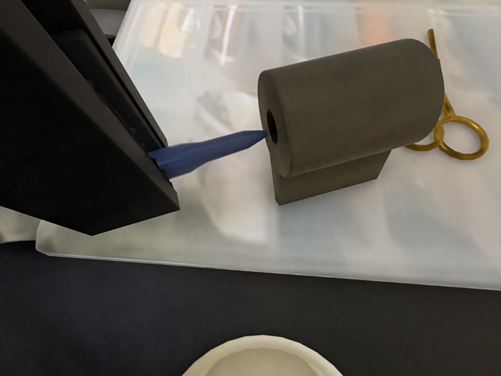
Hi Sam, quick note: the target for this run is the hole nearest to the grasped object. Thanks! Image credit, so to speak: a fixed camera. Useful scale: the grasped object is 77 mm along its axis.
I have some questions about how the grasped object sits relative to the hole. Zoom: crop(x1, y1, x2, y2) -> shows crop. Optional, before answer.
crop(120, 60, 280, 220)
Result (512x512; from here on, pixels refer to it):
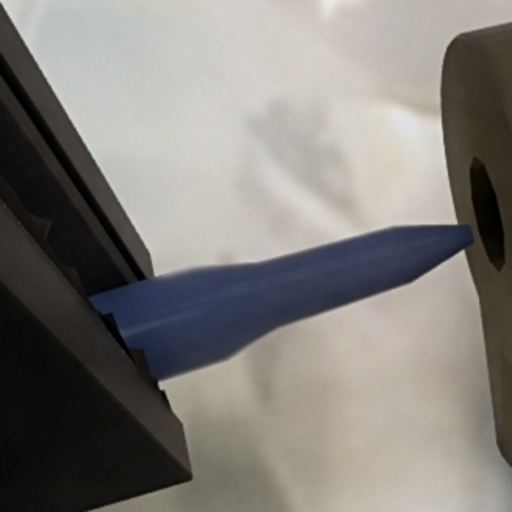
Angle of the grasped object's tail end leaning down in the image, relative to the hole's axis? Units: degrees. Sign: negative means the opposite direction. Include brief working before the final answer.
Leading end at (471,233)
30 mm back along its center line: (184,321)
If it were straight, that would be at (177,307)
The difference has a component of 16.0 px down in the image
At about 10.34 px/mm, that's 16.0 / 10.34 = 1.5 mm
Its tail end leans asin(1.5 / 30) = 3° that way, so its leading end points up in the image
Answer: 3
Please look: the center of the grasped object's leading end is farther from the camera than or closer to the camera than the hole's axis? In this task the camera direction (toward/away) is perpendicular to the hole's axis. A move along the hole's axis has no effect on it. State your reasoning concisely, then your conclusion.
Leading end at (471,233), hole at (486,215)
Gap along the axis ≈ 3.2 mm
Pushed straight in, it lands at (501,226)
Its miss has a component of 11.6 px closer to the camera
Scale that way ≈ 2.2 px/mm
Offset = 11.6 / 2.2 = 5.3 mm
Answer: Closer
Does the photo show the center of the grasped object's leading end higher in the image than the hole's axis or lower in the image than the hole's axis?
Lower
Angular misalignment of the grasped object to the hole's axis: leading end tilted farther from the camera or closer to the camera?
Closer
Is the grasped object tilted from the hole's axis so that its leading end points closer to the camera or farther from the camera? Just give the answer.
Closer
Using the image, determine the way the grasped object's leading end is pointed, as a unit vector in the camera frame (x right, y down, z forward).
[0.95, -0.30, 0.03]
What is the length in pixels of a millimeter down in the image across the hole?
9.6
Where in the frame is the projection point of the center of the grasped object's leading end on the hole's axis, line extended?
(458,222)
